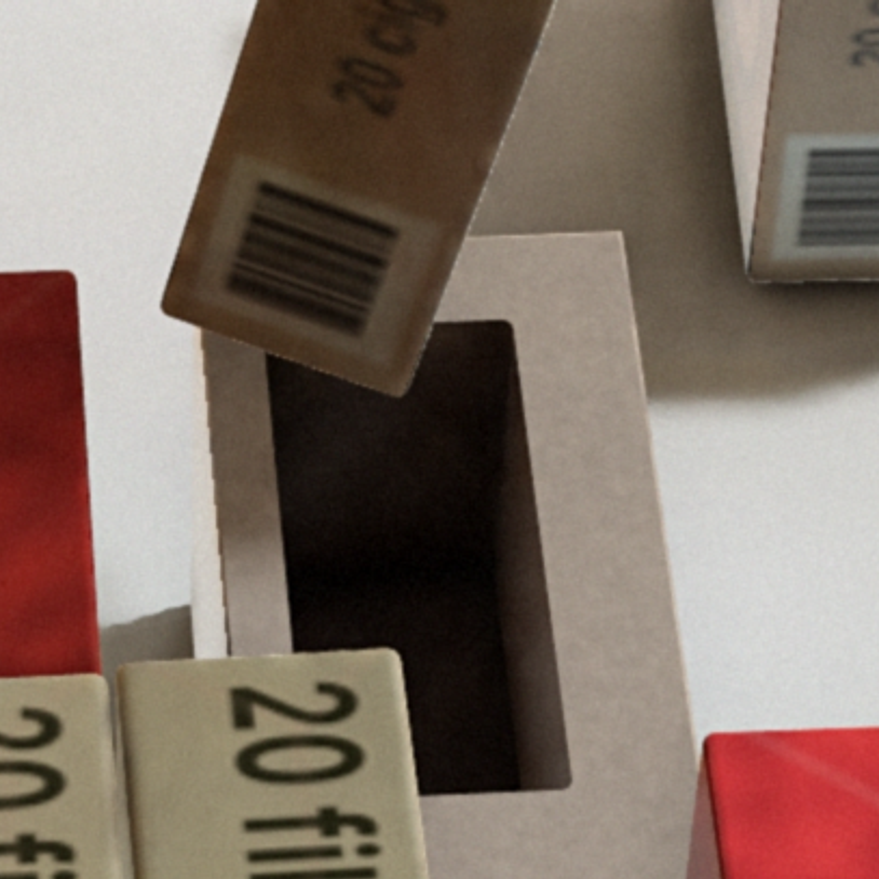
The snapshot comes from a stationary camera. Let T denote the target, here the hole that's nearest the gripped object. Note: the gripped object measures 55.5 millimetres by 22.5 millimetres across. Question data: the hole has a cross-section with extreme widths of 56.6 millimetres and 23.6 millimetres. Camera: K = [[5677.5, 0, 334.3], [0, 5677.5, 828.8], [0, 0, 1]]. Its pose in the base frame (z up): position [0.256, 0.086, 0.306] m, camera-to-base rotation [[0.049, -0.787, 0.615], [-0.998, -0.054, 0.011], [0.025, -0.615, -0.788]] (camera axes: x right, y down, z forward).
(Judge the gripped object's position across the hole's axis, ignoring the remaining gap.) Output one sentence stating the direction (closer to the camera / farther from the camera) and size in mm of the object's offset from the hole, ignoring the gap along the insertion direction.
The object is 19 mm farther from the camera.
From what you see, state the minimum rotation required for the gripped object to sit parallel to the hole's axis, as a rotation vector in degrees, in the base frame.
[-12, 2, 0]
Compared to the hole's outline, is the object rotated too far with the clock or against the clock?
with
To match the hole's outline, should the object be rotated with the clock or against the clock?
against
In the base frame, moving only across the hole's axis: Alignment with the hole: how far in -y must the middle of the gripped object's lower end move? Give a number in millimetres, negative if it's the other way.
7
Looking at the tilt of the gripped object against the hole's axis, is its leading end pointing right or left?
Left
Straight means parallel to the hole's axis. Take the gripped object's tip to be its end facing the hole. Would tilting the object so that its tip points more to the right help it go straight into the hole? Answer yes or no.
yes
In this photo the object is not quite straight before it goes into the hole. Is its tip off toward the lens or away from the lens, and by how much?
Away from the lens, 2°
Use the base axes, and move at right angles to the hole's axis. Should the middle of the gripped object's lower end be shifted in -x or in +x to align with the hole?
-x
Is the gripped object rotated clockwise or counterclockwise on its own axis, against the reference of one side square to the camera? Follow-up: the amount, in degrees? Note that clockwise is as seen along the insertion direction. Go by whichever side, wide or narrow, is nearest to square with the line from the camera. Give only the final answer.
0°
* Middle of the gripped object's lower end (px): [356, 138]
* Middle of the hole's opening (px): [412, 551]
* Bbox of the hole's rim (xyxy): [262, 318, 573, 801]
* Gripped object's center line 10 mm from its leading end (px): [382, 62]
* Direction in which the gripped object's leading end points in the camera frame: [-0.23, 0.56, 0.80]
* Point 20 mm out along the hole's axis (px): [421, 403]
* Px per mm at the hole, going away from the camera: 8.3
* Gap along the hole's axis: 33 mm
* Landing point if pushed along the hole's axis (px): [346, 390]
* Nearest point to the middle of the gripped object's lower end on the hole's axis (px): [426, 301]
